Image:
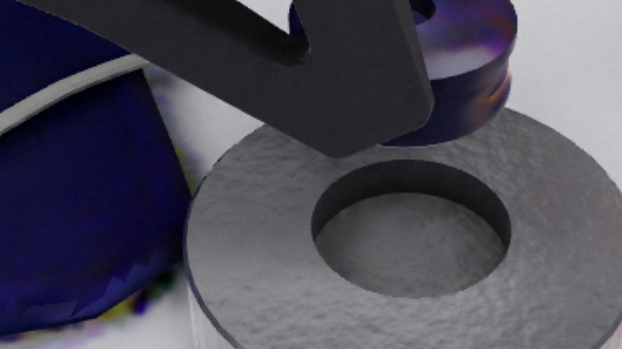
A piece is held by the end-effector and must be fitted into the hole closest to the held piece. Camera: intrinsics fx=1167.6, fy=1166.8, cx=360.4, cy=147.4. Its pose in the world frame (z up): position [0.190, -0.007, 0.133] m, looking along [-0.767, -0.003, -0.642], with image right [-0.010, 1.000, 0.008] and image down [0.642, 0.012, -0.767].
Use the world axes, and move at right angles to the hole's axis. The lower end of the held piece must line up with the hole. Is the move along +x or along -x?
-x
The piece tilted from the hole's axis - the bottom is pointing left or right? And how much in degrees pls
0°
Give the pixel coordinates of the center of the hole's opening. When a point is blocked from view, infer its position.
(411, 224)
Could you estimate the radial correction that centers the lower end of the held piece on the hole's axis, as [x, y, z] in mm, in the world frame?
[-1.2, 2.3, 0.0]
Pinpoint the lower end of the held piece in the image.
(400, 85)
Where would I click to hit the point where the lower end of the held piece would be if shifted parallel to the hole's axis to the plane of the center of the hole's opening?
(394, 230)
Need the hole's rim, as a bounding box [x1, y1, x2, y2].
[310, 159, 511, 298]
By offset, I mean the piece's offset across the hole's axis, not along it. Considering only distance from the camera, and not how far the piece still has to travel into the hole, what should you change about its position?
Move it farther from the camera
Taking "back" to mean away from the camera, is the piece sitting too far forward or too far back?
too far forward
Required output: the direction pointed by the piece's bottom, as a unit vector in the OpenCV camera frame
[-0.01, 0.78, 0.62]
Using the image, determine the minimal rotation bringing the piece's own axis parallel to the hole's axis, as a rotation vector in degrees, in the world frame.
[0, 1, 0]
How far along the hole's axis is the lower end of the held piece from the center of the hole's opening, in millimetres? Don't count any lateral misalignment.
25.5 mm
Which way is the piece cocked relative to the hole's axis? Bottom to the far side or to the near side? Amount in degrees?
Near side, 1°
